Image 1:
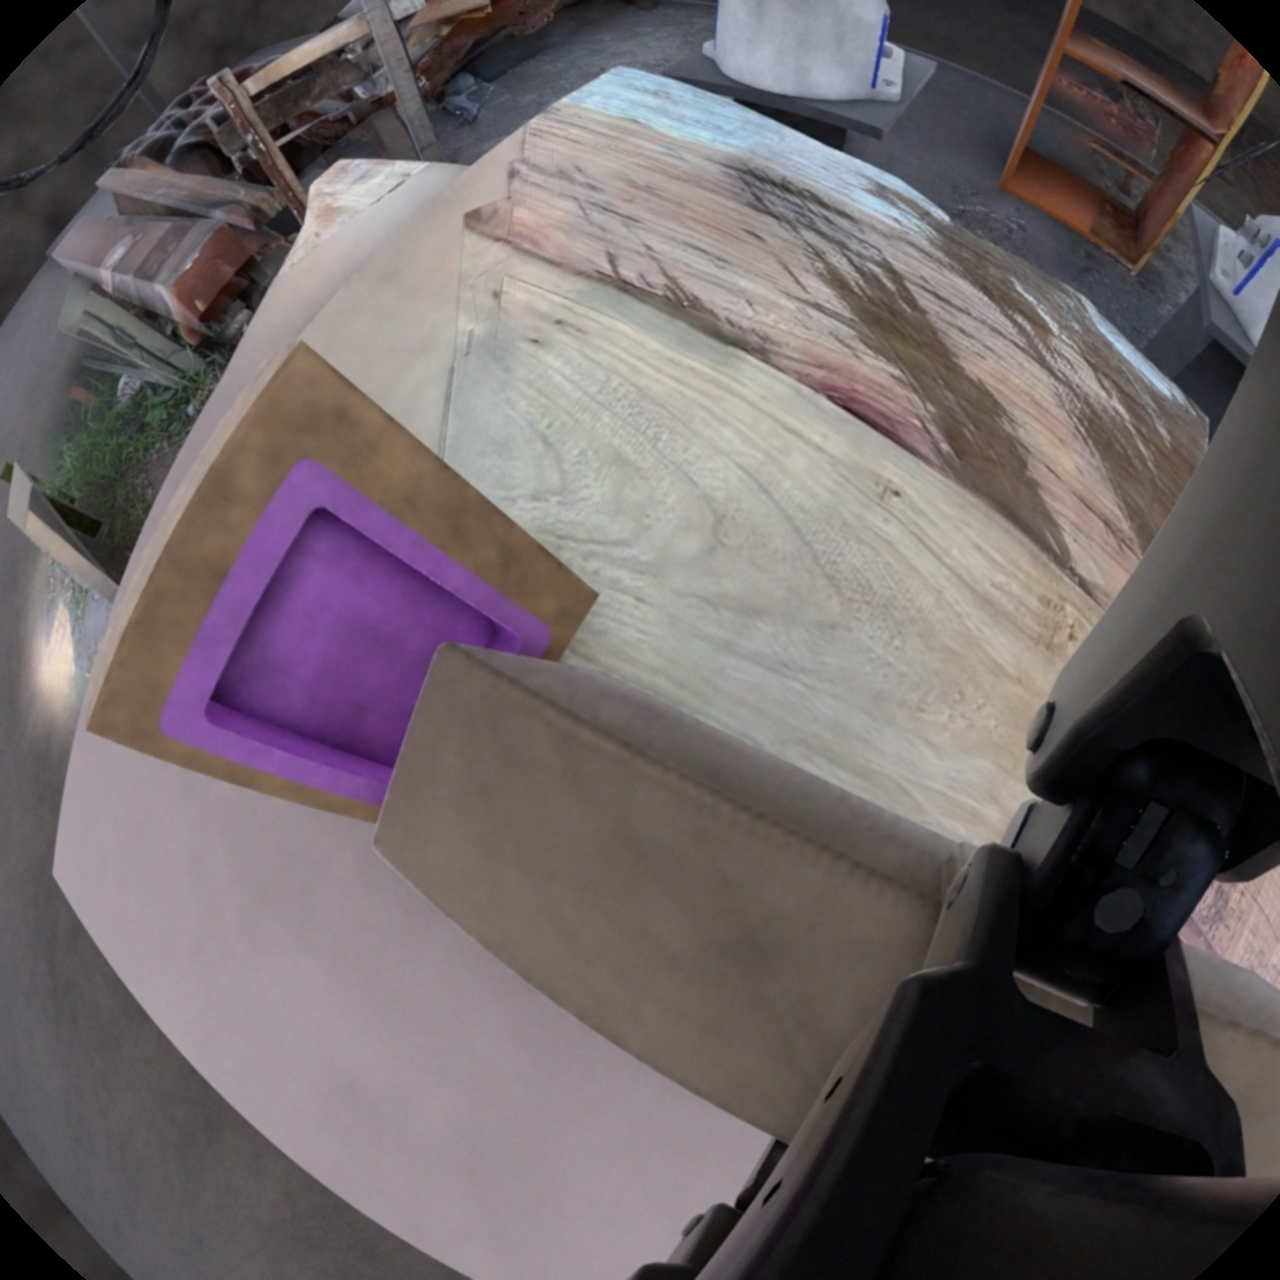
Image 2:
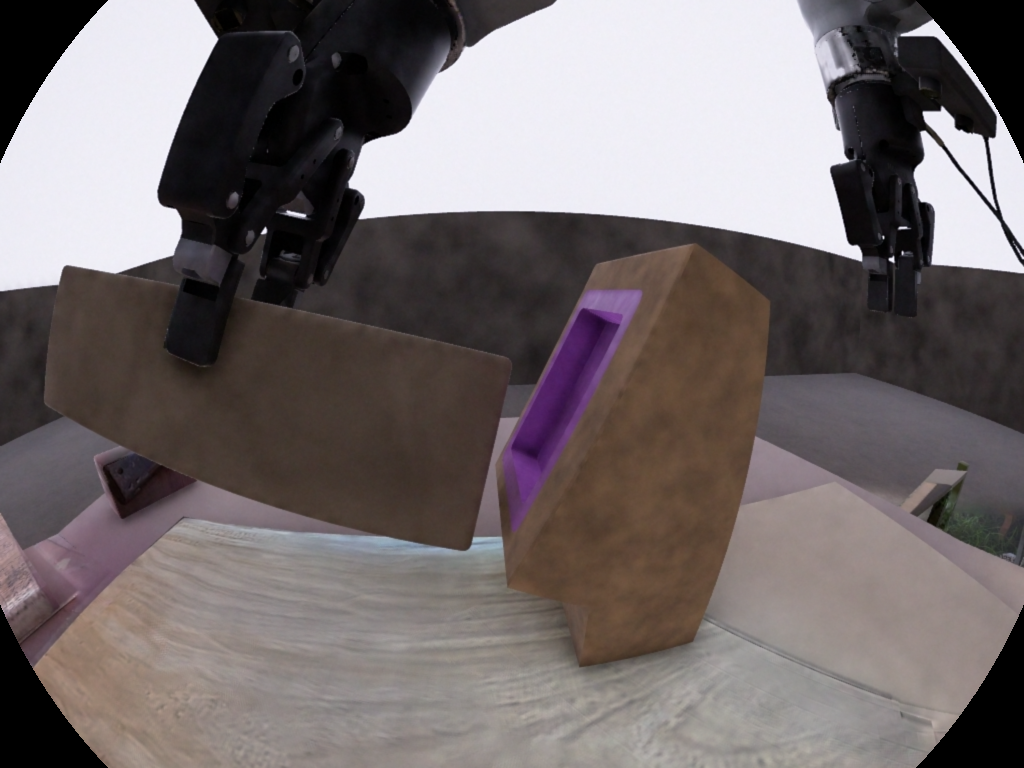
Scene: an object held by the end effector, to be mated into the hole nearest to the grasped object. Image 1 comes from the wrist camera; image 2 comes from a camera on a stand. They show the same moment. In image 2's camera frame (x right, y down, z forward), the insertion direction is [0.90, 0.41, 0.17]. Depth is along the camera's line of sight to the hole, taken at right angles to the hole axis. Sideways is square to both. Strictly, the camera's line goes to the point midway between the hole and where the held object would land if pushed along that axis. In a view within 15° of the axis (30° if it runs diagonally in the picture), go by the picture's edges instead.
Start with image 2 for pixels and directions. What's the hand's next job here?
Swing the object's tail end 11.5° up in the image, pivoting on its leading end. Turn it 12.0° clockwise, as seen from its tail end. Shift the object 29.2 mm up in the image and 9.0 mm towards the camera. Then guide it straight in.
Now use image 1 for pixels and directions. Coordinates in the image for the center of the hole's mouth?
[377, 674]
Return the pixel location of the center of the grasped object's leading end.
[496, 746]
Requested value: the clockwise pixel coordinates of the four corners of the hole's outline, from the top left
[317, 500], [525, 639], [431, 798], [199, 719]
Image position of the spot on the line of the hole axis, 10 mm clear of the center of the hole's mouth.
[395, 692]
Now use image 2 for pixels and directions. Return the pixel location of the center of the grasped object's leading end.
[483, 446]
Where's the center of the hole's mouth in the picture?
[557, 394]
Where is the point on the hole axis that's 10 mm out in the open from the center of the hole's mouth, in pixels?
[533, 383]
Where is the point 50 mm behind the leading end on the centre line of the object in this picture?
[356, 418]
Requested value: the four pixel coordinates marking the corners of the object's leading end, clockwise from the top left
[494, 361], [515, 360], [470, 553], [462, 504]
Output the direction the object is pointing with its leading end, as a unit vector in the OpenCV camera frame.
[0.96, 0.22, 0.18]
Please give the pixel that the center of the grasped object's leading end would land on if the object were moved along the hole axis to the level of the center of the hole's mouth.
[520, 461]
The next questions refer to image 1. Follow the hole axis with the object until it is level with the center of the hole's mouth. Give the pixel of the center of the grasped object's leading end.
[463, 718]
